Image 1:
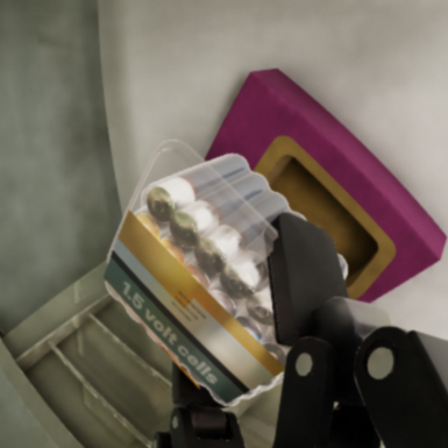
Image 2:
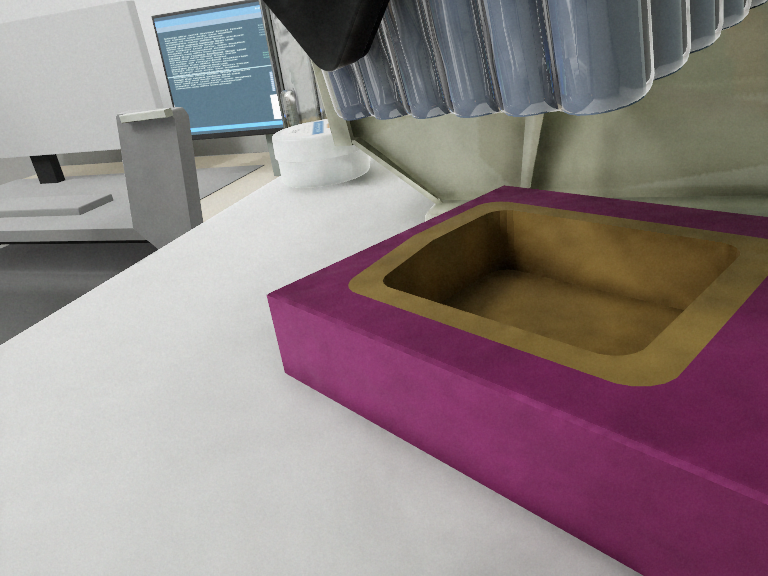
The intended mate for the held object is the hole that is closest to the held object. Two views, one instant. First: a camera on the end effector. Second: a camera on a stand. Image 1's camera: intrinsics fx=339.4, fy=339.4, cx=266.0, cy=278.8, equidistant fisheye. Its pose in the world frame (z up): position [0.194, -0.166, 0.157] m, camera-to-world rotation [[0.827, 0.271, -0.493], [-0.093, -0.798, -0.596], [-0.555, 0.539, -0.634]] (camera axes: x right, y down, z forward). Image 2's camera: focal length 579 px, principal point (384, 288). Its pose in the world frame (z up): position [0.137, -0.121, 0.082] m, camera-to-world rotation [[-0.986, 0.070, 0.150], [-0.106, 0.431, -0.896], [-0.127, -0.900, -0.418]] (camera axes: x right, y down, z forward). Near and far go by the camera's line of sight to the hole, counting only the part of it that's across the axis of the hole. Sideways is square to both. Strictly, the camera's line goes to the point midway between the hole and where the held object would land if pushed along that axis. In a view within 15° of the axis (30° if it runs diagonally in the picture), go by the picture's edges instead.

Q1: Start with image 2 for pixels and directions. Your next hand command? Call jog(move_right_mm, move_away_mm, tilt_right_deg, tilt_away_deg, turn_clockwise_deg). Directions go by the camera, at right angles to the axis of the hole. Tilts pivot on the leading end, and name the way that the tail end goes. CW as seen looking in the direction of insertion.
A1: jog(2.8, 17.9, 8, 7, -1)
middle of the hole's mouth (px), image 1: (305, 236)
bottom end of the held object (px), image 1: (256, 255)
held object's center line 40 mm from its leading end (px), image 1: (195, 312)
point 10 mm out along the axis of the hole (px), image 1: (295, 245)
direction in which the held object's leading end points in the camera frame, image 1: [0.43, -0.48, 0.76]
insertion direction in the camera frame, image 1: [0.55, -0.54, 0.63]
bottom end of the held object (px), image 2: (526, 63)
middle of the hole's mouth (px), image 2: (544, 262)
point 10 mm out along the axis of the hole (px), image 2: (543, 223)
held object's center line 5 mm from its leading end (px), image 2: (522, 35)
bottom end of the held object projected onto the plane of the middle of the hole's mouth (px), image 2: (532, 295)
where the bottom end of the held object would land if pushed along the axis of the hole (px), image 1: (312, 207)
